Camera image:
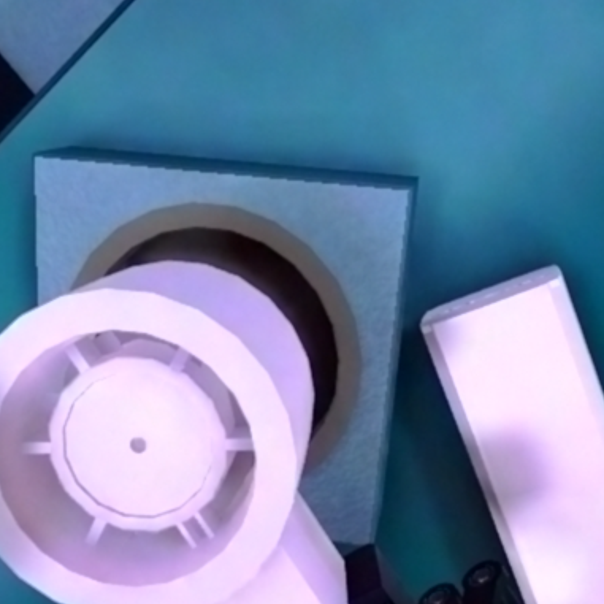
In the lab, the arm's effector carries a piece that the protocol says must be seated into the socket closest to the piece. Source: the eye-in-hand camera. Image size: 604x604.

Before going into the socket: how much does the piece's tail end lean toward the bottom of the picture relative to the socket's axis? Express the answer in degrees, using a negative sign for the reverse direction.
-4.3
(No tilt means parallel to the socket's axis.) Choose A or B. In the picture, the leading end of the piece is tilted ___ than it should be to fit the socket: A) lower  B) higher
A
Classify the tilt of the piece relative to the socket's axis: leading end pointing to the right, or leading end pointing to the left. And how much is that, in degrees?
Left, 5.2°
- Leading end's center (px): (179, 397)
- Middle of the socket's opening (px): (207, 360)
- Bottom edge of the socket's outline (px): (210, 482)
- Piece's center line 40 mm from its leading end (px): (134, 449)
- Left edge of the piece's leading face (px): (47, 391)
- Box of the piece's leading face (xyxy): [48, 260, 314, 524]
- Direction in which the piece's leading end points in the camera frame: [0.11, -0.27, 0.96]
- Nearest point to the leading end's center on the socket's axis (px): (176, 392)
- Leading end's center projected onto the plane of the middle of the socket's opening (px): (209, 364)
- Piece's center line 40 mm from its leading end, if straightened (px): (115, 464)
